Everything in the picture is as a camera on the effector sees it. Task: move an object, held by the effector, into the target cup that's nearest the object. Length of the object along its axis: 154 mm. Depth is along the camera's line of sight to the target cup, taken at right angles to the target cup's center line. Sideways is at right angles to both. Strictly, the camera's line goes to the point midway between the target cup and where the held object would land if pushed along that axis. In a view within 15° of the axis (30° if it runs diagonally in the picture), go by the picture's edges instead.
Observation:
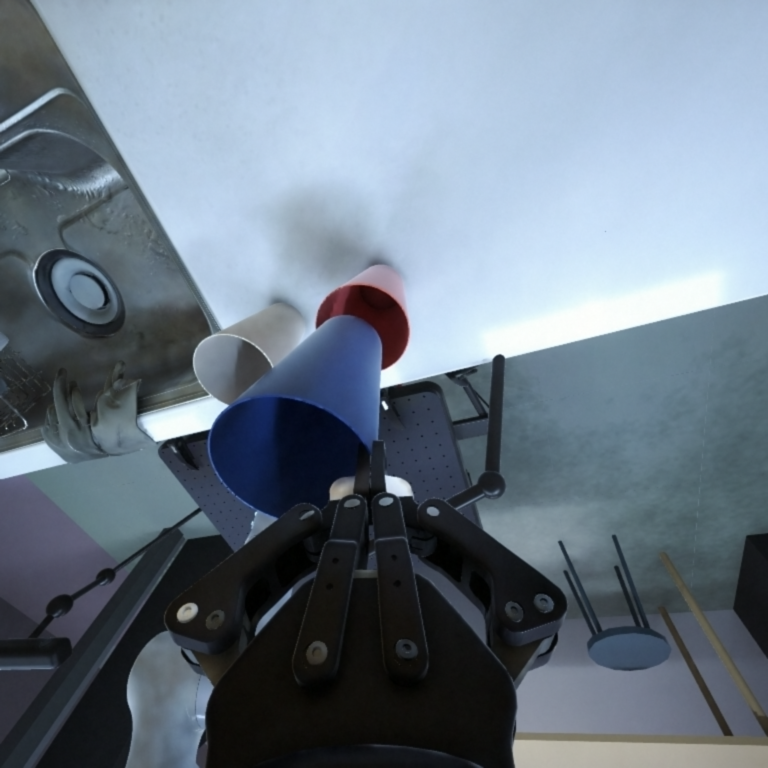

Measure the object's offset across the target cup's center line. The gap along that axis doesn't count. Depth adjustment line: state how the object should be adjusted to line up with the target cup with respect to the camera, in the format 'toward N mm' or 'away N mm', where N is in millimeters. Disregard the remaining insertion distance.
toward 6.9 mm
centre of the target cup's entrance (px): (362, 331)
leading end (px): (349, 346)
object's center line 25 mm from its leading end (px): (343, 358)
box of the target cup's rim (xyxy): [316, 284, 408, 372]
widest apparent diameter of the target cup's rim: 94 px
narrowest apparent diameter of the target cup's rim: 85 px
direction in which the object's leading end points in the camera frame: [0.12, -0.51, 0.85]
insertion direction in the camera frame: [0.11, -0.50, 0.86]
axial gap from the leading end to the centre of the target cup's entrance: 26.1 mm
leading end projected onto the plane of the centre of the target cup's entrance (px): (354, 335)
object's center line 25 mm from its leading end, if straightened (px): (343, 358)
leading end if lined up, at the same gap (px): (357, 342)
